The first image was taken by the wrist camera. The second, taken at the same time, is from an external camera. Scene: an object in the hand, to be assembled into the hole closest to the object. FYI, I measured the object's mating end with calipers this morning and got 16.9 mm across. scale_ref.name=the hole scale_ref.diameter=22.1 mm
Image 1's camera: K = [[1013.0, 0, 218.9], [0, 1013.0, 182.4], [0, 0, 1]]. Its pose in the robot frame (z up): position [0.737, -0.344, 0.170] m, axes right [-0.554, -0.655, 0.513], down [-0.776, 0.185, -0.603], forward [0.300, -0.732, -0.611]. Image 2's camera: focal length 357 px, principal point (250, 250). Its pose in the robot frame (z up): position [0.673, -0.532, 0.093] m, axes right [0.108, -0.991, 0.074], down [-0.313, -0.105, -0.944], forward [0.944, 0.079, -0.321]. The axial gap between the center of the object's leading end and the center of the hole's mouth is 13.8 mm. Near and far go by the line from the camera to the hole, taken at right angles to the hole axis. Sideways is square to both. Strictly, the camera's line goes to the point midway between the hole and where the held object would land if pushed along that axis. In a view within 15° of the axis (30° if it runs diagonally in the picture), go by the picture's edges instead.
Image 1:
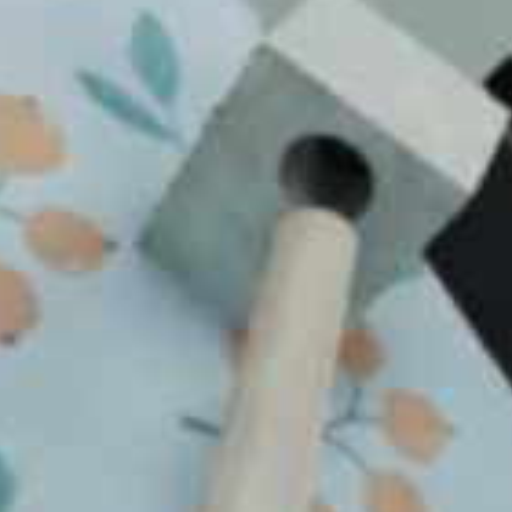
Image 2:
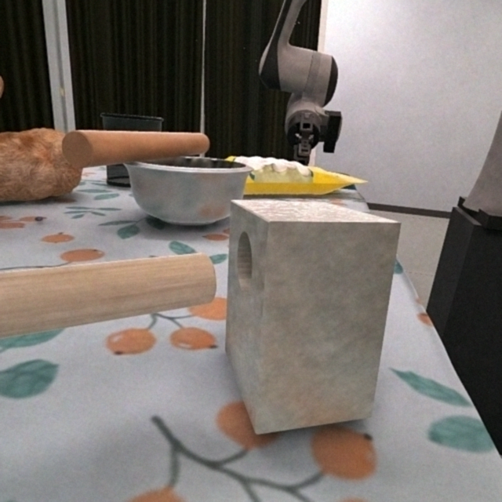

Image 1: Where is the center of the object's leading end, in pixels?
(316, 237)

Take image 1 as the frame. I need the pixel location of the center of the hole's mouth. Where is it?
(325, 180)

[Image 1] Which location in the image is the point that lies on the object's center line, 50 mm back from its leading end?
(274, 424)

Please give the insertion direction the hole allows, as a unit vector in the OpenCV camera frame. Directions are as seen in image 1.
[0.42, -0.45, 0.79]

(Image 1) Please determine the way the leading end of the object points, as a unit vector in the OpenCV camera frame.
[0.22, -0.59, 0.78]

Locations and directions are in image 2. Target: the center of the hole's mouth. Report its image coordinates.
(244, 262)

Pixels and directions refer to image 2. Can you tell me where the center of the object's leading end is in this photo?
(207, 278)

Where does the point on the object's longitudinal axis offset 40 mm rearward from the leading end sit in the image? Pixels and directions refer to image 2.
(73, 295)

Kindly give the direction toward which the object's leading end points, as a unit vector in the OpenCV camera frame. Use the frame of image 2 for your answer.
[0.87, -0.09, 0.48]

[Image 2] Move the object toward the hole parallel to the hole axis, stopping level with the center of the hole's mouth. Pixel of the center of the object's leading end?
(247, 276)

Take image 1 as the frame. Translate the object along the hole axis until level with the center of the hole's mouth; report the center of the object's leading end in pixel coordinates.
(338, 206)

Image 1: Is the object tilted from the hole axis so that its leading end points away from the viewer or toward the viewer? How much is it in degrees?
toward, 1°

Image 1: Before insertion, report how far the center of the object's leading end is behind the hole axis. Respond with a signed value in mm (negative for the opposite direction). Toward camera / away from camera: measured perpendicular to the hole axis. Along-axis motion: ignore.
3.6

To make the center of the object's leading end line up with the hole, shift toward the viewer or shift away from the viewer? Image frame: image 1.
toward

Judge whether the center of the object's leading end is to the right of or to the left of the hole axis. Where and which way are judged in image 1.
right

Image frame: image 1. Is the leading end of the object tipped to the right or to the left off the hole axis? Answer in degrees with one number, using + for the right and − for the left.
-14

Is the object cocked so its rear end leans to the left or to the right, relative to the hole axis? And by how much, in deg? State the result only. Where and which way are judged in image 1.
right, 14°

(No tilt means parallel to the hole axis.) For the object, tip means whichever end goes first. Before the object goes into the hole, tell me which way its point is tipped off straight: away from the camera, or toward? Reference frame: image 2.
Away

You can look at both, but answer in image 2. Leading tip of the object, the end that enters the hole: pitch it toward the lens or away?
Toward the lens

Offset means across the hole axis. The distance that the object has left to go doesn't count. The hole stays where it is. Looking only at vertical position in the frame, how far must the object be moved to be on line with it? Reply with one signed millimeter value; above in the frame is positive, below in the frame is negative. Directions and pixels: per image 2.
+5.0 mm

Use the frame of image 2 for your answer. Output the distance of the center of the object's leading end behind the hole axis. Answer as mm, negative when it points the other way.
-4.5

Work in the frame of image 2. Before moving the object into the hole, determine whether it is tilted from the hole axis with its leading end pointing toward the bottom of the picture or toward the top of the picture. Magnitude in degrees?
up, 5°

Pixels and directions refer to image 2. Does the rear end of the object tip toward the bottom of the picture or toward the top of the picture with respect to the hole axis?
down
